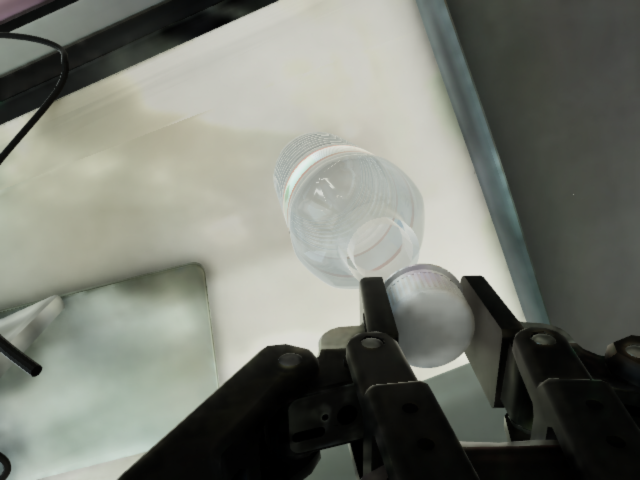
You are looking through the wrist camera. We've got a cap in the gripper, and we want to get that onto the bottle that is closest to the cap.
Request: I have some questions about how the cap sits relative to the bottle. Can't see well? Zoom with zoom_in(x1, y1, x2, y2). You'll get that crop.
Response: zoom_in(300, 140, 500, 340)
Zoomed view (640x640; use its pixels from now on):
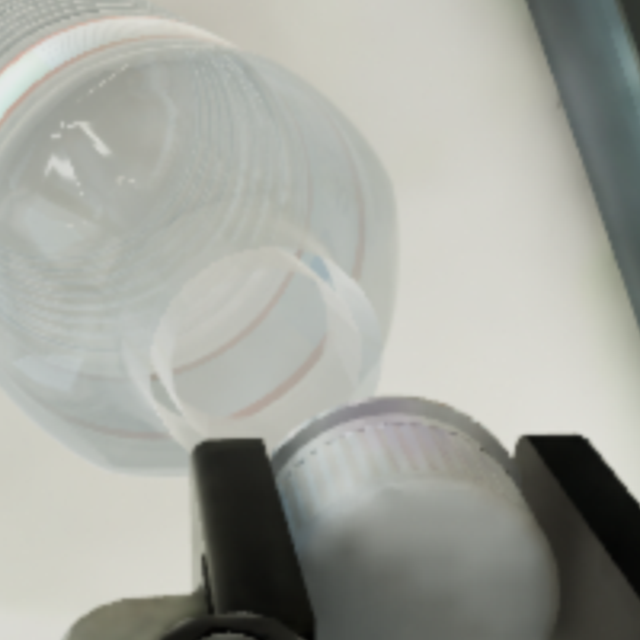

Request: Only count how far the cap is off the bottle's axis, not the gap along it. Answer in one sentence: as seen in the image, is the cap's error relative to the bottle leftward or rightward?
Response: Its error is rightward.

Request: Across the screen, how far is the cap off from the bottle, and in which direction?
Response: 3.1 mm to the right

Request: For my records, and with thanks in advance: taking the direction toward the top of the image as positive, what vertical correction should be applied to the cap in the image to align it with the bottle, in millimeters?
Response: +6.4 mm

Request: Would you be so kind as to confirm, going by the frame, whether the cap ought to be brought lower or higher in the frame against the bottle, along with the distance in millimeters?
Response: Higher, 6.4 mm

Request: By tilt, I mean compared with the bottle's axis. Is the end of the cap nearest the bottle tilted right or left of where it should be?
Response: right

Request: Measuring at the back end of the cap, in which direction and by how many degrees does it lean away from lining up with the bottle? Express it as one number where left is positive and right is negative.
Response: +7°

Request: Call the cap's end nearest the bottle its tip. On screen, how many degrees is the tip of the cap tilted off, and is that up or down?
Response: 4°, up

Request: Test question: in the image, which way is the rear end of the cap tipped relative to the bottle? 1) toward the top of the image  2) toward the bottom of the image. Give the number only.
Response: 2
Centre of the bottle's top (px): (267, 363)
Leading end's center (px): (383, 525)
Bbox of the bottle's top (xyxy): [170, 268, 362, 455]
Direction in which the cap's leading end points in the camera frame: [-0.01, -0.34, 0.94]
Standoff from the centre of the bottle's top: 33.5 mm
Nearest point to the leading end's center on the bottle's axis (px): (354, 464)
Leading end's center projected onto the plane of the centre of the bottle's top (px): (292, 415)
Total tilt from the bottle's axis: 8°
